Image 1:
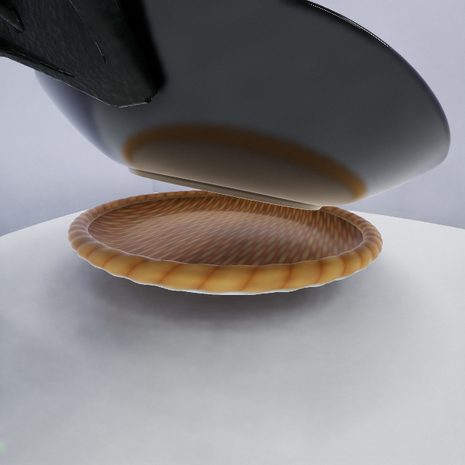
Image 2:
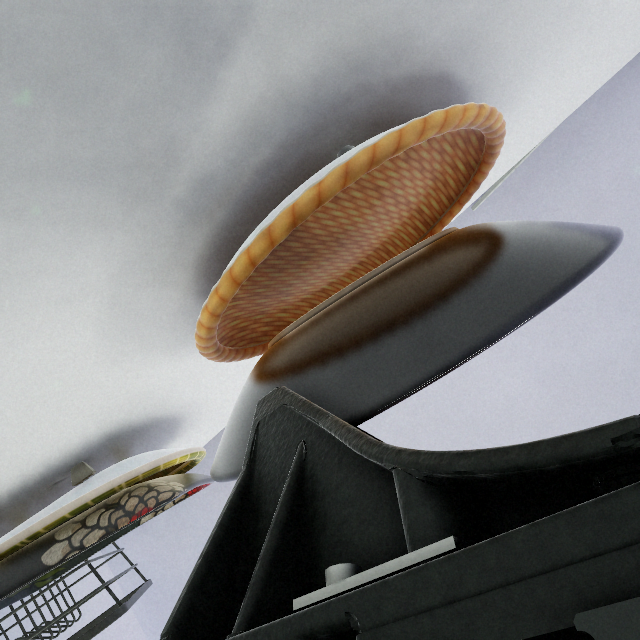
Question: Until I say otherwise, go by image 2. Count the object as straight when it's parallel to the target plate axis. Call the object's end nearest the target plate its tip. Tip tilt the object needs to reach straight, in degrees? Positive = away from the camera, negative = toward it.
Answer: +8°
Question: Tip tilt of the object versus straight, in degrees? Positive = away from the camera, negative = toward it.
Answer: -8°
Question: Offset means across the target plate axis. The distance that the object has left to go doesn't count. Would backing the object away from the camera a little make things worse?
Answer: No
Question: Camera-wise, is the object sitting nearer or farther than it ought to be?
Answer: nearer
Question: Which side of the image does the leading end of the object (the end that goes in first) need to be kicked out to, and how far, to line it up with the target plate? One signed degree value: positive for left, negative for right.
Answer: 5°
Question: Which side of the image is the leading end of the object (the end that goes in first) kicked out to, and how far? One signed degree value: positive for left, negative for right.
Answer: -5°
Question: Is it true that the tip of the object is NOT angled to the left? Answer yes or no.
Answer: yes
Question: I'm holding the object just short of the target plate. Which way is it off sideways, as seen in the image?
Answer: Left.
